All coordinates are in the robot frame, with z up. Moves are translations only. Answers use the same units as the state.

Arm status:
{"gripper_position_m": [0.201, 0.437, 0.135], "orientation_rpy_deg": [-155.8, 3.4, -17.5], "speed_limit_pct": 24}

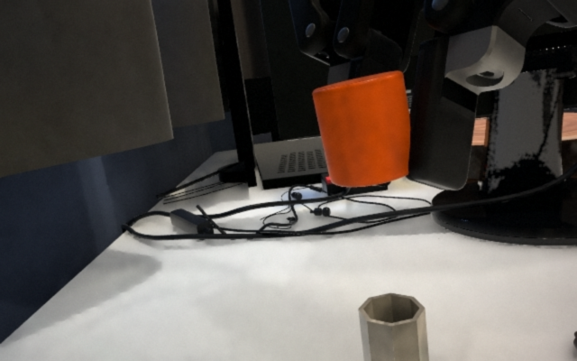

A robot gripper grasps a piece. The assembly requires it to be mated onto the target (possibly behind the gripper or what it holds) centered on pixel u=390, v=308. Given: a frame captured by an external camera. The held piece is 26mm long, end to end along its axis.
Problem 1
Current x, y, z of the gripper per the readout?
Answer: [0.201, 0.437, 0.135]

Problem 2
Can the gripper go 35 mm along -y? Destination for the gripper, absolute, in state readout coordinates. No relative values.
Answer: [0.201, 0.402, 0.135]

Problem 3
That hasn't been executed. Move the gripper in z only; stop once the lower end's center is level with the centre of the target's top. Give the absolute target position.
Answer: [0.201, 0.437, 0.094]
